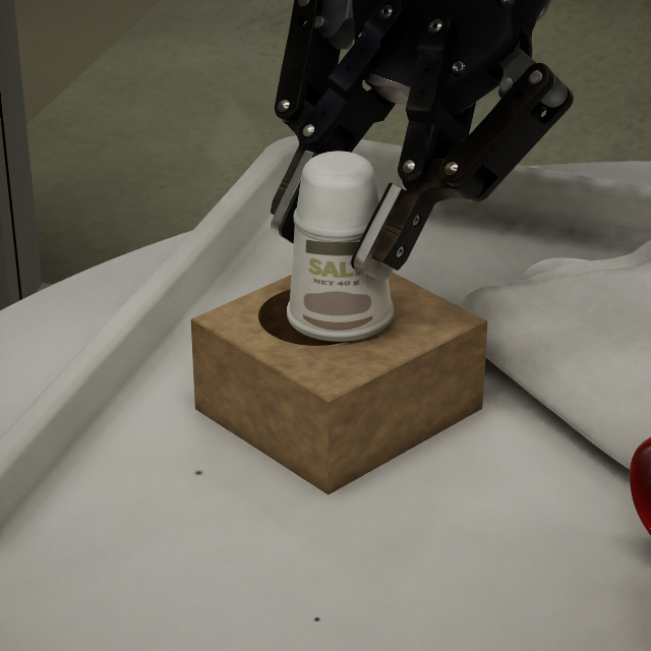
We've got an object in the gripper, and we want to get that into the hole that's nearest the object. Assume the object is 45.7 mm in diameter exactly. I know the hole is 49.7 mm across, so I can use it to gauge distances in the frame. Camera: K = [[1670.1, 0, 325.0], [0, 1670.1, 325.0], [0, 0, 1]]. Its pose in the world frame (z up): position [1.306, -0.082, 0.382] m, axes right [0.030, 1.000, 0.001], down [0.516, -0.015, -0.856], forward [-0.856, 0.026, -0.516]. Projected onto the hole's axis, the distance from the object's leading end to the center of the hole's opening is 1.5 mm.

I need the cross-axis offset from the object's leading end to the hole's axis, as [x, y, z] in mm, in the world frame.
[-1.2, -10.3, 0.0]
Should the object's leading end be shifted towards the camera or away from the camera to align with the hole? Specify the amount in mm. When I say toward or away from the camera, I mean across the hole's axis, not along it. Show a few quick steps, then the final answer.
Lower end at [340, 313], hole at [316, 315]
Gap along the axis ≈ 1.5 mm
Pushed straight in, it lands at [340, 316]
Its miss has a component of 1.1 px towards the camera
Scale that way ≈ 1.2 px/mm
Offset = 1.1 / 1.2 = 0.9 mm
So: 0.9 mm away
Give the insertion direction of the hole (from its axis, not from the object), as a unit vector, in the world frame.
[0.00, 0.00, -1.00]
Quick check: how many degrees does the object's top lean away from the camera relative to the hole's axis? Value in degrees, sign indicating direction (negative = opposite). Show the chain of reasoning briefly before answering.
Lower end at [340, 313]
50 mm back along its center line: [338, 210]
If it were straight, that would be at [341, 208]
The difference has a component of 1.1 px towards the camera
At about 1.11 px/mm, that's 1.1 / 1.11 = 1.0 mm
Its top leans asin(1.0 / 50) = 1° that way, so its lower end points away from the camera
So: -1
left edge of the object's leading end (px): [286, 314]
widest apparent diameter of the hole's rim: 116 px
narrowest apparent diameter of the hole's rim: 59 px
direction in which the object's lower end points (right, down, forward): [0.02, 0.85, 0.53]
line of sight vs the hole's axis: 59°
